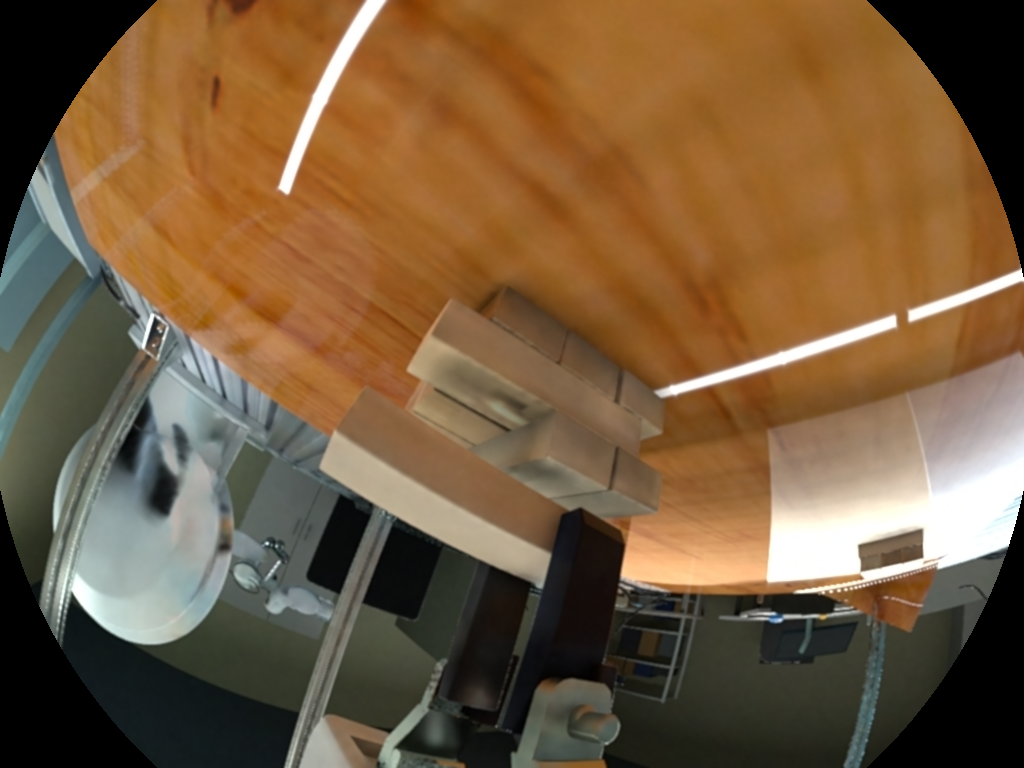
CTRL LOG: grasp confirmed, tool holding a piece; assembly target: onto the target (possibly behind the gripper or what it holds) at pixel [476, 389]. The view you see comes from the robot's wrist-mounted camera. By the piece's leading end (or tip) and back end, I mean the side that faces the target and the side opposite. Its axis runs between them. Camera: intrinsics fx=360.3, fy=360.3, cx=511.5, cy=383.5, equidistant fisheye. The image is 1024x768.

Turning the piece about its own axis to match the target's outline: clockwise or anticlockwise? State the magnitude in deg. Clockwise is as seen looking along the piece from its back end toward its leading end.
Anticlockwise, 0.7°
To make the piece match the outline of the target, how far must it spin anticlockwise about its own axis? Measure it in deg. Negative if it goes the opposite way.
0.7
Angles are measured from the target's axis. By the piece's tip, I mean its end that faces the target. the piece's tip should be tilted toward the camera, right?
yes
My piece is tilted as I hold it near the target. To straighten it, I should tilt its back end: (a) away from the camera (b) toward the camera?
a
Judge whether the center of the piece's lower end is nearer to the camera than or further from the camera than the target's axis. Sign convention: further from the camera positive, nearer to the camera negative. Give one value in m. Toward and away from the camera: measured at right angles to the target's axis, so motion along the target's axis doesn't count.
0.004
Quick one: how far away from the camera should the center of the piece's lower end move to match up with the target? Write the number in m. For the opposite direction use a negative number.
-0.004
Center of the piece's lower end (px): (475, 484)
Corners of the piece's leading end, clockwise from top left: (367, 382), (605, 528), (551, 546), (344, 427)
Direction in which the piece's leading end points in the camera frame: [0.22, -0.65, 0.73]
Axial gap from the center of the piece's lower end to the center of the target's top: 0.025 m
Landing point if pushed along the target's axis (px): (503, 407)
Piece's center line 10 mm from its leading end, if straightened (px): (463, 518)
